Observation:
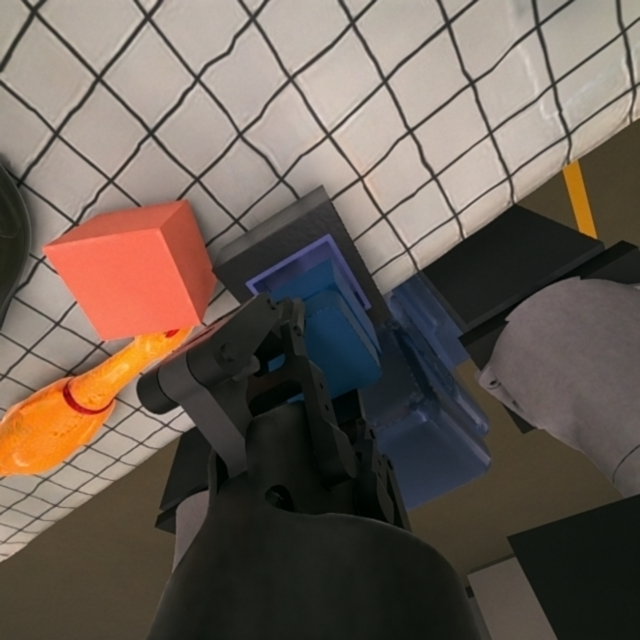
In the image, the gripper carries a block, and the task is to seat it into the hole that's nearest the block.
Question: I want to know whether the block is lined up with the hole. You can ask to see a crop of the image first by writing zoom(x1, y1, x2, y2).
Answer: zoom(210, 200, 410, 400)
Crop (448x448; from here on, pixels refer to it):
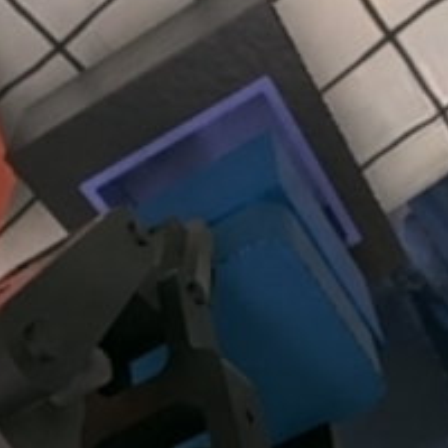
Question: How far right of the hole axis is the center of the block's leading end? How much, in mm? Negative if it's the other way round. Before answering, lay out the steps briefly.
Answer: Leading end at (235, 254), hole at (226, 214)
Gap along the axis ≈ 24.7 mm
Pushed straight in, it lands at (229, 215)
Its miss has a component of 2.6 px right
Scale that way ≈ 2.89 px/mm
Offset = 2.6 / 2.89 = 0.9 mm
=> 0.9
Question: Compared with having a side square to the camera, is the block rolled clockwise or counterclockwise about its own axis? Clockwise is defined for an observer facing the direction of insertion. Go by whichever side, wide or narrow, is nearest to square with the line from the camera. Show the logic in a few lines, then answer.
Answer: Across its leading end, its midline runs from (156, 297) to (320, 208)
Square to the camera, that would run from (139, 257) to (331, 251)
So it's rolled about 30° counterclockwise
=> Counterclockwise
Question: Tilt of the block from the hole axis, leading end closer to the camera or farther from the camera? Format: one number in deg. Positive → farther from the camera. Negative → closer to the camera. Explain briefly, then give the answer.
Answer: Leading end at (235, 254)
50 mm back along its center line: (238, 351)
If it were straight, that would be at (252, 358)
The difference has a component of 8.1 px closer to the camera
At about 2.92 px/mm, that's 8.1 / 2.92 = 2.8 mm
Its back end leans asin(2.8 / 50) = 3° that way, so its leading end points farther from the camera
=> 3
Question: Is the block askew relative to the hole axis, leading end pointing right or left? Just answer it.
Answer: Right
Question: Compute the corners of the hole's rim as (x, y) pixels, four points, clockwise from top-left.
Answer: (93, 189), (262, 90), (348, 237), (196, 317)
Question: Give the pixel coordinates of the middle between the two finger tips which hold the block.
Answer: (237, 340)
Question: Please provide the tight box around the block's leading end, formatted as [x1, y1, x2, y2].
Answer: [99, 127, 364, 359]
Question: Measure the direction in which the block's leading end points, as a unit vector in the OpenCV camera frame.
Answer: [-0.03, -0.52, 0.85]
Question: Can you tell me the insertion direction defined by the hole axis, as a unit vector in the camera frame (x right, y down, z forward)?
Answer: [-0.10, -0.56, 0.82]
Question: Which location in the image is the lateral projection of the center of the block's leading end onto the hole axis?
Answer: (232, 252)
